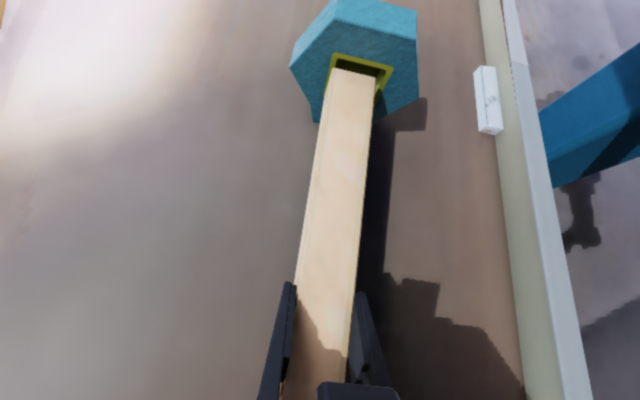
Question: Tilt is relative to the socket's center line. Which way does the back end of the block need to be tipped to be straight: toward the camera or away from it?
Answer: The back end needs to be tipped toward the camera.
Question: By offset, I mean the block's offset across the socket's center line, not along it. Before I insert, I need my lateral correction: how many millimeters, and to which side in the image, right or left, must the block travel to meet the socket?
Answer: 5 mm, right
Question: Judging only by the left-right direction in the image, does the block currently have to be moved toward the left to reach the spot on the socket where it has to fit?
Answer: No
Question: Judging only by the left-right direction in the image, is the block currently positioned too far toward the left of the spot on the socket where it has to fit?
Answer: Yes
